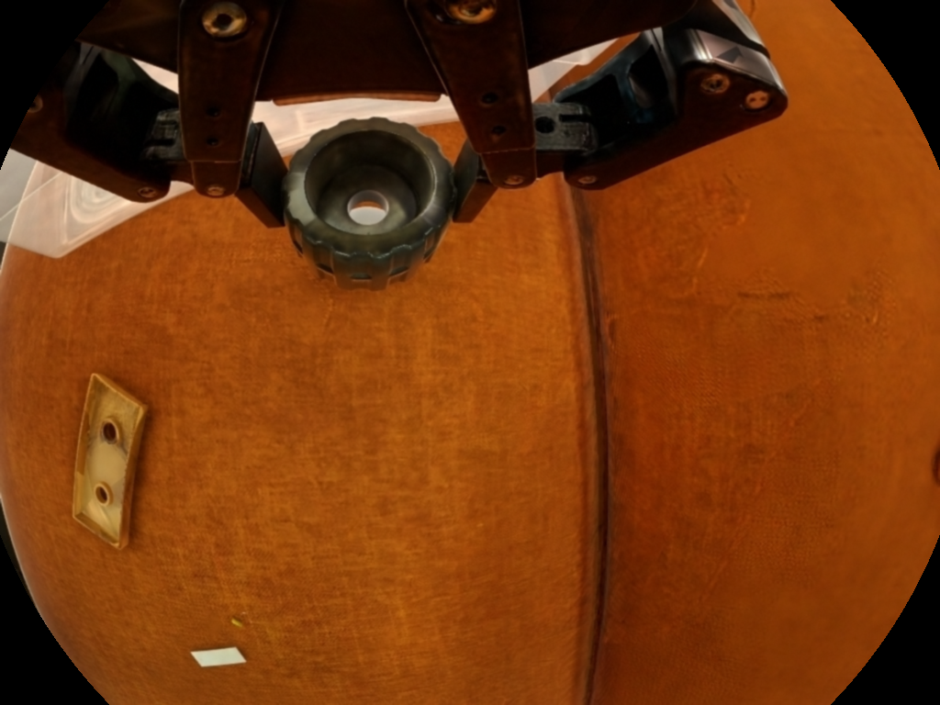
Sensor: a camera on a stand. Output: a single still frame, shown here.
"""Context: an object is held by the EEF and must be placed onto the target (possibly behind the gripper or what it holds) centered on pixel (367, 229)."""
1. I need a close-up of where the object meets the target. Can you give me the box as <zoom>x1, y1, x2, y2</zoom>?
<zoom>270, 120, 510, 360</zoom>
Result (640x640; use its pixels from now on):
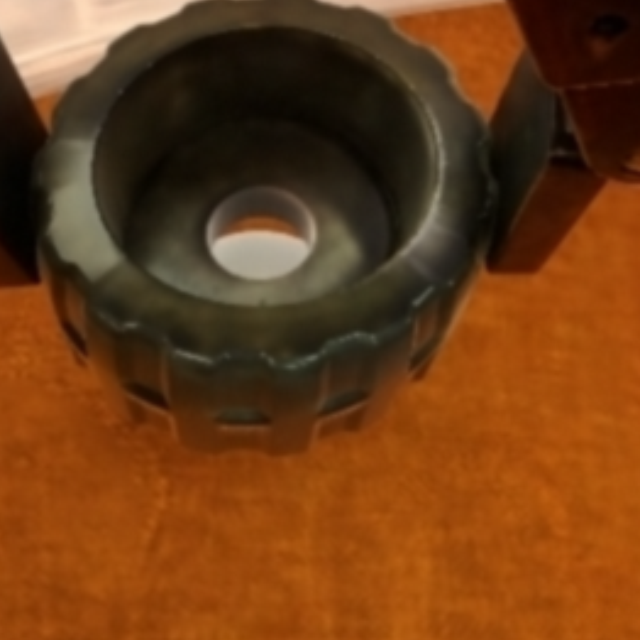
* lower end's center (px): [259, 263]
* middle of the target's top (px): [260, 291]
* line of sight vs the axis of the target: 26 degrees
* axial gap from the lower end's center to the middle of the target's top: 5 mm
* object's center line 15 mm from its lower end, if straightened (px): [264, 212]
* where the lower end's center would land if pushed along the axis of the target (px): [258, 278]

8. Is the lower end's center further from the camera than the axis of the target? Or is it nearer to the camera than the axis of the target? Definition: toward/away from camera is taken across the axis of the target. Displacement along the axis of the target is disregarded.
further

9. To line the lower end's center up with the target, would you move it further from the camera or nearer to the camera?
nearer

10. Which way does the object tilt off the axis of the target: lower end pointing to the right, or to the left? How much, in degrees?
1 degree right

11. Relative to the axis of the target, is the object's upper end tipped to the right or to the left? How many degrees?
1 degree left
